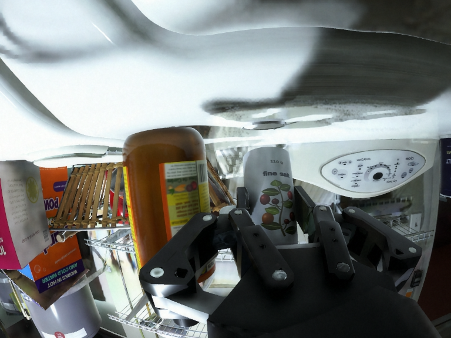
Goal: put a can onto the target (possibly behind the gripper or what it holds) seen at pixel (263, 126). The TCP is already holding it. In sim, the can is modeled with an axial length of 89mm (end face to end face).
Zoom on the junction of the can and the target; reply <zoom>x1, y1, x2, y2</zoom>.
<zoom>140, 70, 330, 260</zoom>
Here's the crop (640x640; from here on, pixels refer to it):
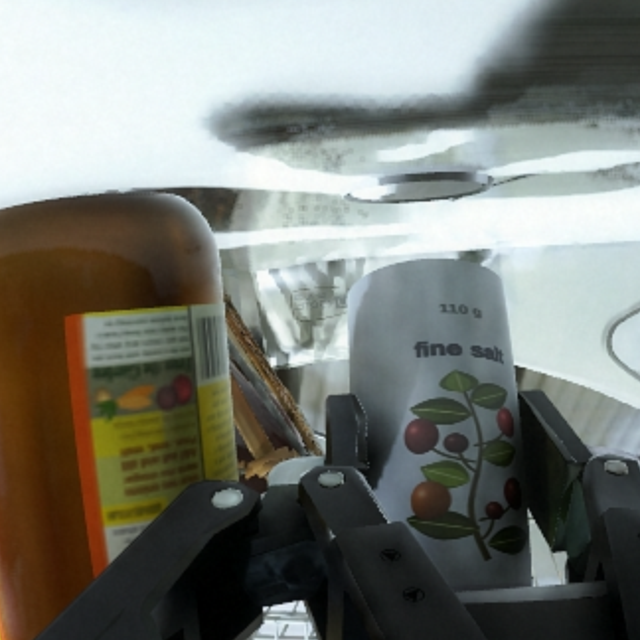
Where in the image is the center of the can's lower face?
(425, 296)
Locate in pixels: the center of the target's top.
(416, 191)
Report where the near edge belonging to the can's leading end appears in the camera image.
(422, 258)
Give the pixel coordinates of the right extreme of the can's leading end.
(503, 290)
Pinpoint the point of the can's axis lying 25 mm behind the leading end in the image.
(433, 389)
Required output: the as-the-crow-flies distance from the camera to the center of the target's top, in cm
18.9 cm
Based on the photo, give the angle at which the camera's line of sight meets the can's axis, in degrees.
64
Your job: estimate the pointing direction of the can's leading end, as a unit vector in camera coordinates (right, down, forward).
[0.00, -0.92, 0.40]
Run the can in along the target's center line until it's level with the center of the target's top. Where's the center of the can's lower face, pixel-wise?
(418, 191)
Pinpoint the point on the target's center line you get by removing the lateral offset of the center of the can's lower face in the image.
(424, 297)
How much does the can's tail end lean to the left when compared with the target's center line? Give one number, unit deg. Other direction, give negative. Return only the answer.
-1
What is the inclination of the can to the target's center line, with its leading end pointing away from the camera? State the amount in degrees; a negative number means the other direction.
26
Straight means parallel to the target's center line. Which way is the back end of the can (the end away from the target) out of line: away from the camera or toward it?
Toward it
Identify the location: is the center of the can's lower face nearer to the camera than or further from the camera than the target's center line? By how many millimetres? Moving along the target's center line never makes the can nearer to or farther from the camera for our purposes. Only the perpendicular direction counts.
Can't tell exactly from this view: probably between 11.0 mm nearer and 5.0 mm further. A closer look or another angle would help.
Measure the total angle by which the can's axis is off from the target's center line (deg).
26
